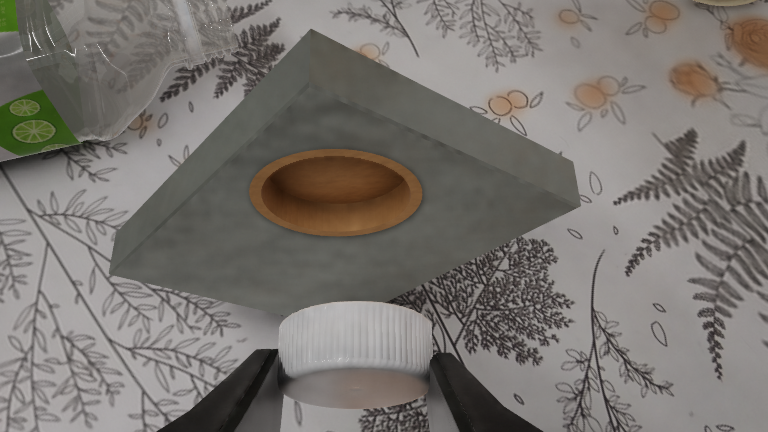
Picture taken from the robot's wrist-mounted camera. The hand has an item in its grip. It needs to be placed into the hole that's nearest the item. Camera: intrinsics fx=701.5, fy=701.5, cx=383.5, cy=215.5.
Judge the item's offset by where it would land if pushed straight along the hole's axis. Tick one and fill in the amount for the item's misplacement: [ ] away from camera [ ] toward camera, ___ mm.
Away from camera, 8.3 mm
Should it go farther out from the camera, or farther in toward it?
Farther in toward the camera, 8.3 mm.
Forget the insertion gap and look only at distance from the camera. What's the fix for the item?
Move it toward the camera.
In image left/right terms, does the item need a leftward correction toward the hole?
Yes
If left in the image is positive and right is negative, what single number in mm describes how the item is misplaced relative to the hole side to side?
-4.4 mm
